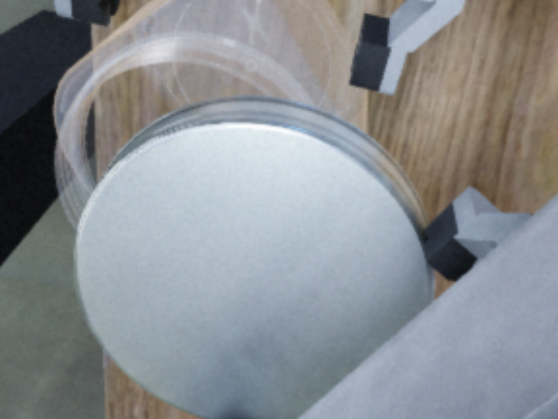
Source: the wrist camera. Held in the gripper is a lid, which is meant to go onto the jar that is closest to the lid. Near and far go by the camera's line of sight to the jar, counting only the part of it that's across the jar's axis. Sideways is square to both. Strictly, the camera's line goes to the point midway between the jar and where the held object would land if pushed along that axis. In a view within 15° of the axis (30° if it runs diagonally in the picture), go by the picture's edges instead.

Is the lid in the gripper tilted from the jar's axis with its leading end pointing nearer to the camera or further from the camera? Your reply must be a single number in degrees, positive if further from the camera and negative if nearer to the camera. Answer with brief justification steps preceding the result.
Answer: Leading end at [262, 263]
10 mm back along its center line: [256, 284]
If it were straight, that would be at [256, 285]
The difference has a component of 0.8 px nearer to the camera
At about 3.57 px/mm, that's 0.8 / 3.57 = 0.2 mm
Its tail end leans asin(0.2 / 10) = 1° that way, so its leading end points further from the camera
Final answer: 1
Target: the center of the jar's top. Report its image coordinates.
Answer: [189, 192]
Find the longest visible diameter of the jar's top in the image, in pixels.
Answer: 277 px
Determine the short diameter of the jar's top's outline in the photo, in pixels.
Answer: 234 px
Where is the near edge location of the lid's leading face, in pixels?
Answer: [324, 108]
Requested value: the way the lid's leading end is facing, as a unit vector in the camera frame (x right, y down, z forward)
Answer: [0.02, -0.52, 0.85]
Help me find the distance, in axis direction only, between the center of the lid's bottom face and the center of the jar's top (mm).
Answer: 34.1 mm
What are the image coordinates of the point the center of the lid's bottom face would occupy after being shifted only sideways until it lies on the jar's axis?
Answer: [160, 252]
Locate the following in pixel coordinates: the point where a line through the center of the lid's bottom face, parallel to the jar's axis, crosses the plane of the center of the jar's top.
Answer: [277, 201]
